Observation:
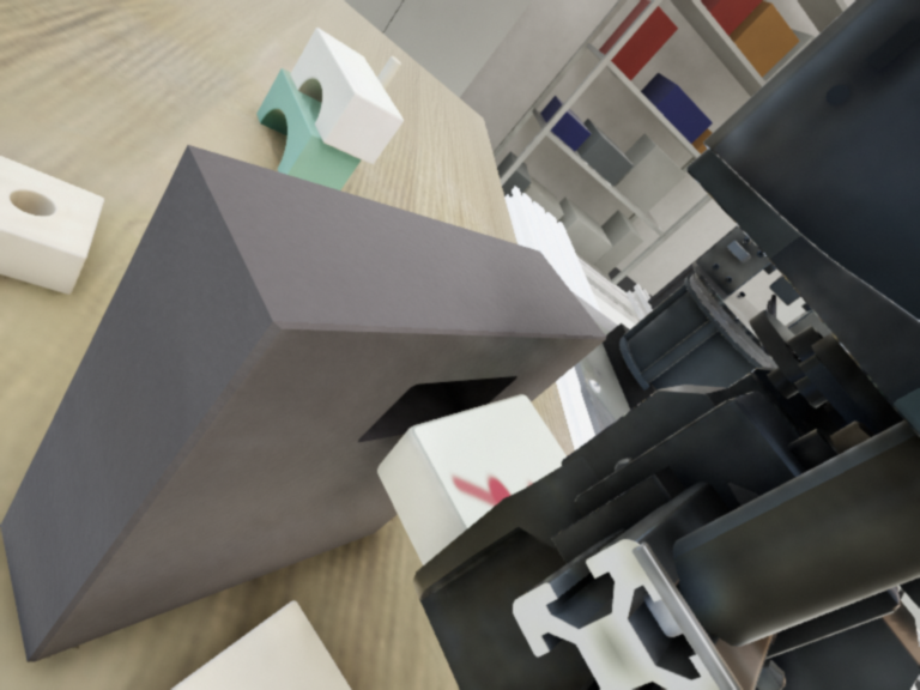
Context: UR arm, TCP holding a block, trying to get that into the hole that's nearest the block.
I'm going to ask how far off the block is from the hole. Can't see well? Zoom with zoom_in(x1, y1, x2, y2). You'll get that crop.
zoom_in(290, 290, 620, 620)
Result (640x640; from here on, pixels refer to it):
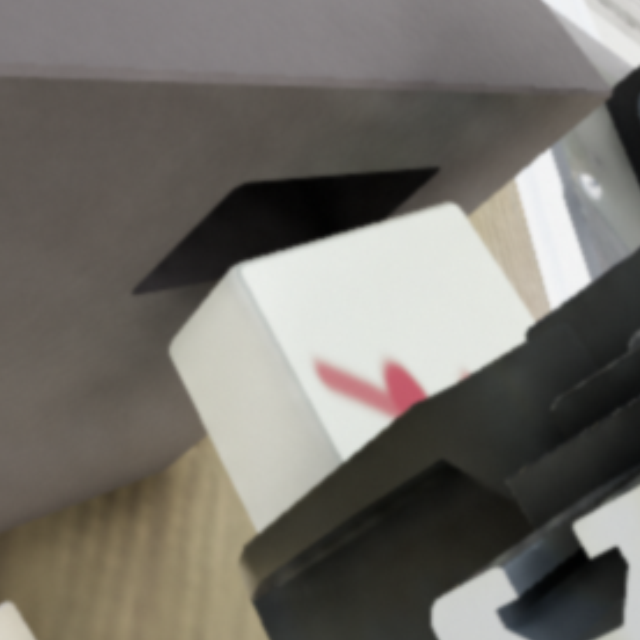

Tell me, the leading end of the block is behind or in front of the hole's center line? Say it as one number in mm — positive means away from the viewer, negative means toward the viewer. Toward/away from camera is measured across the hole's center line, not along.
3.5

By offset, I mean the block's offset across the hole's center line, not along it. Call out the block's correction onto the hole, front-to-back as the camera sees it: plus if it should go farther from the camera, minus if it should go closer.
-3.5 mm

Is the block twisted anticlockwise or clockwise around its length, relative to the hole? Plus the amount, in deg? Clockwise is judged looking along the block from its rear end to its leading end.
Anticlockwise, 13 degrees

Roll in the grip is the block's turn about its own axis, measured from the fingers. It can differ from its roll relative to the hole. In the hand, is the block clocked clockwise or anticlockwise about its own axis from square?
Anticlockwise

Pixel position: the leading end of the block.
(312, 263)

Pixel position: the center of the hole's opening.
(299, 226)

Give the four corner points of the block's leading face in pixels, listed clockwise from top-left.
(227, 262), (450, 188), (375, 264), (159, 347)

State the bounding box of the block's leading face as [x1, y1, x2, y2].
[159, 188, 450, 347]

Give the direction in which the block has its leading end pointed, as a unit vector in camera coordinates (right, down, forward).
[-0.52, -0.77, 0.36]

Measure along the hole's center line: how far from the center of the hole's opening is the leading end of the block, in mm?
2.9 mm
